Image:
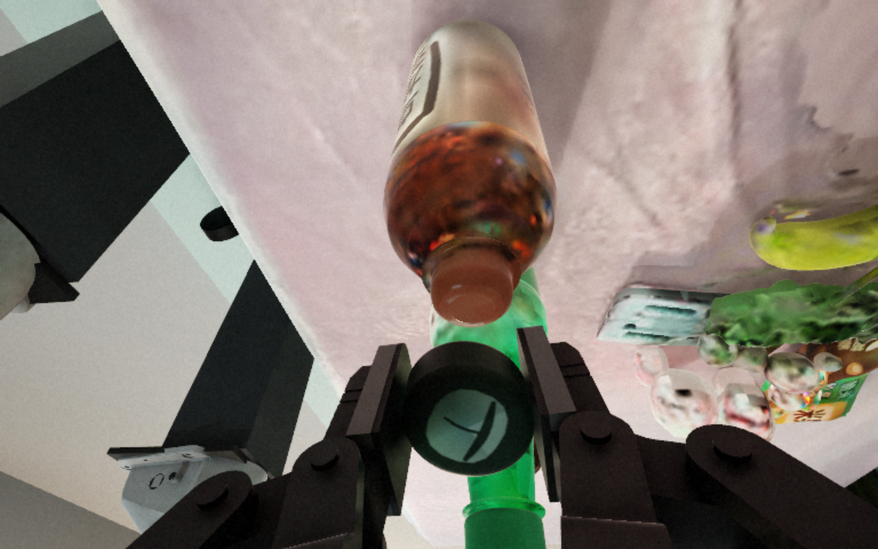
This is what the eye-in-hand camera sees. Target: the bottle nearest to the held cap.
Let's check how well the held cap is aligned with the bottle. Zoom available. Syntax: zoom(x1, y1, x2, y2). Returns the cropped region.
zoom(320, 200, 570, 450)
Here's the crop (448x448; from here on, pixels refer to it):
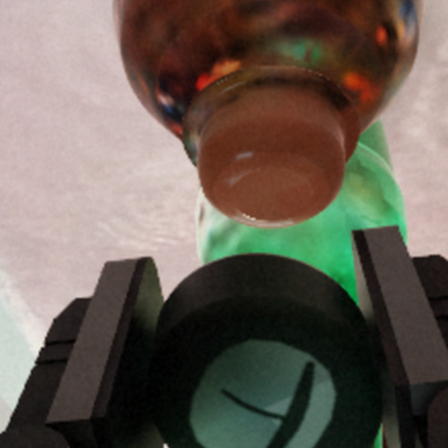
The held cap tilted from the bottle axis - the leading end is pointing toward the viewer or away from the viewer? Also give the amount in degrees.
Away, 28 deg
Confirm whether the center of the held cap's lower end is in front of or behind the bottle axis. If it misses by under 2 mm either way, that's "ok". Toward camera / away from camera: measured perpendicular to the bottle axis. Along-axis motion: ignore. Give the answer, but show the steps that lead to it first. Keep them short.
Leading end at (261, 340), bottle at (271, 195)
Gap along the axis ≈ 27.4 mm
Pushed straight on, it lands at (258, 197)
Its miss has a component of 1.8 px away from the viewer
Scale that way ≈ 3.84 px/mm
Offset = 1.8 / 3.84 = 0.5 mm
So: ok
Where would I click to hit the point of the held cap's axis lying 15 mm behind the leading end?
(260, 404)
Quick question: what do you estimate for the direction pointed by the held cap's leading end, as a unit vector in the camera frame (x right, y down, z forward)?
[0.07, -0.29, 0.95]
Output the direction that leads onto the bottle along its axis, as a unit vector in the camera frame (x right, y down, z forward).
[0.03, -0.70, 0.71]
